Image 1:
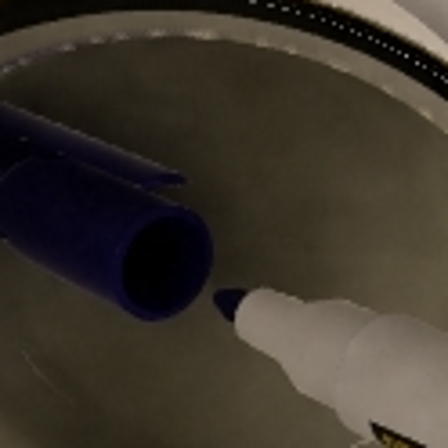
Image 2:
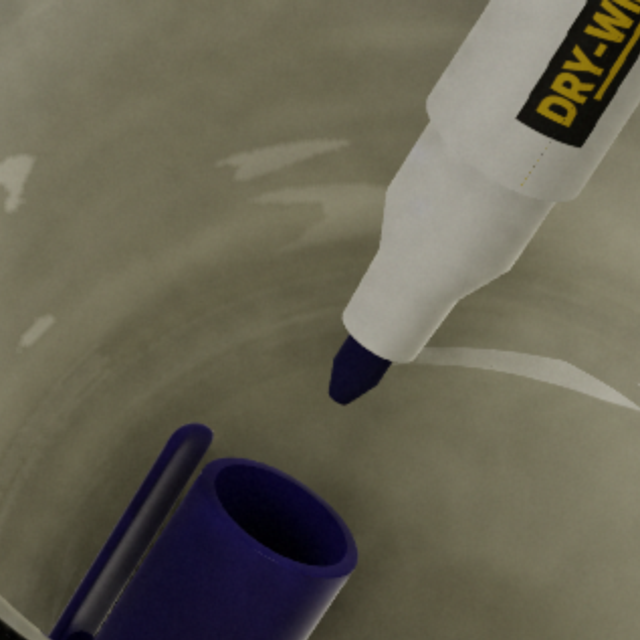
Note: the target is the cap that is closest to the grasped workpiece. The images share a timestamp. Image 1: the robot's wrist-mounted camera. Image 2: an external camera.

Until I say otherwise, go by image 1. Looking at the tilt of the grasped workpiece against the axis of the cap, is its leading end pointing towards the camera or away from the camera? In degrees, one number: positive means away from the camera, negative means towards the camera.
0
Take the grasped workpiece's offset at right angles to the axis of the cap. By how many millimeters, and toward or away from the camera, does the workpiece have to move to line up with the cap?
3 mm away from the camera.
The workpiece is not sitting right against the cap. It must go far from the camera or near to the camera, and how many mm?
Far from the camera, by 3 mm.
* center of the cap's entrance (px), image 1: (165, 264)
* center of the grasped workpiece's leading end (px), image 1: (217, 296)
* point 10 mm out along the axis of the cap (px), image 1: (217, 289)
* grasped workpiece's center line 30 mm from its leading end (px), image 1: (390, 377)
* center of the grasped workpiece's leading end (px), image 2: (335, 402)
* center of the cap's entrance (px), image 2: (280, 515)
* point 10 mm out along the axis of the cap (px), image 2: (338, 428)
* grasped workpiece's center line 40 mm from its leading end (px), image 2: (573, 37)
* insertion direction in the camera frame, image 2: [-0.48, 0.74, 0.48]
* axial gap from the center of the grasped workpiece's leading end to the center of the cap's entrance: 13 mm
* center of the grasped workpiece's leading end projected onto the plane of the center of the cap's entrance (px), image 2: (260, 515)
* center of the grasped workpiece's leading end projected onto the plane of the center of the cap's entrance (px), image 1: (148, 263)
